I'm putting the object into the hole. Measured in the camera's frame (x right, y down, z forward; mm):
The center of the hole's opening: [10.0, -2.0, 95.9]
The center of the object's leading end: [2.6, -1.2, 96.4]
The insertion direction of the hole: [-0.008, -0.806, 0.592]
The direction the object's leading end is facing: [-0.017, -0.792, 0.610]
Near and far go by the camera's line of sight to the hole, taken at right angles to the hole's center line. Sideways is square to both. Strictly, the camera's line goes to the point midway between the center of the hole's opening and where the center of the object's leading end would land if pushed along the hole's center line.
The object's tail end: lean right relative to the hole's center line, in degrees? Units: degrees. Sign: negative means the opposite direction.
+1

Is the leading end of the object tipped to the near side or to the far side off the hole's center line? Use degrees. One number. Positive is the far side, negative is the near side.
+1

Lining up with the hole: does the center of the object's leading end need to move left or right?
right
